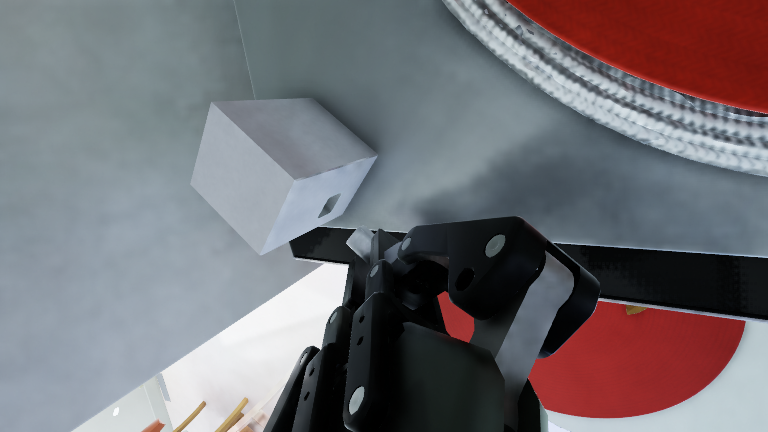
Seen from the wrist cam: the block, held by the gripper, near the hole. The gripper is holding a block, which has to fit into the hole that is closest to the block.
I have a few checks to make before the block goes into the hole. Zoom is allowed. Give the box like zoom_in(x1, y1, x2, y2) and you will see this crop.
zoom_in(290, 170, 390, 270)
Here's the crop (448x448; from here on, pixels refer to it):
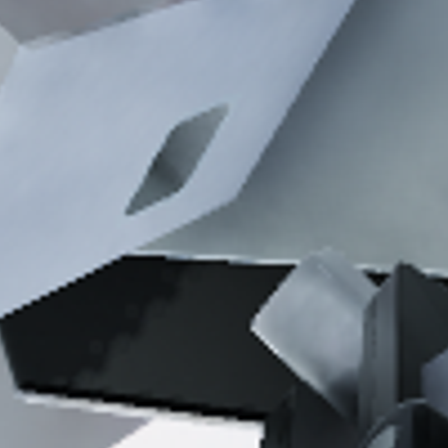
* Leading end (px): (289, 283)
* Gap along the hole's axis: 19.2 mm
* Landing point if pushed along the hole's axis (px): (172, 174)
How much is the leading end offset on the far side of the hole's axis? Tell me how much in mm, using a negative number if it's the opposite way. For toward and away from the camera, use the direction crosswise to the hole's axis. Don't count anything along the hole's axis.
2.2
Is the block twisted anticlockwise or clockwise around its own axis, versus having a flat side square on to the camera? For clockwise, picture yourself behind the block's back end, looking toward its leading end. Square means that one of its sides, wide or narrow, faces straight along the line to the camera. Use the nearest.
Anticlockwise
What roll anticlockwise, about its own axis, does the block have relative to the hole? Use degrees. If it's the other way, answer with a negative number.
-17
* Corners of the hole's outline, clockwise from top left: (173, 124), (235, 98), (182, 191), (119, 221)
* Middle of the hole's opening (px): (177, 159)
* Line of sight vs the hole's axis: 71 deg
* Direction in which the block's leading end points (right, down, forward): [-0.73, -0.67, 0.17]
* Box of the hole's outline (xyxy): [119, 98, 235, 221]
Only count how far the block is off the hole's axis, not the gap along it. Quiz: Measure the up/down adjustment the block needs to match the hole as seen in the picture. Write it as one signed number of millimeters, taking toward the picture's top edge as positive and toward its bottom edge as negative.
+1.7 mm
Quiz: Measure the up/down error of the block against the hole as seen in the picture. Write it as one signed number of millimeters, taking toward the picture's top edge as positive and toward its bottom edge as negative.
-1.7 mm
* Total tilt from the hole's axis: 2 deg
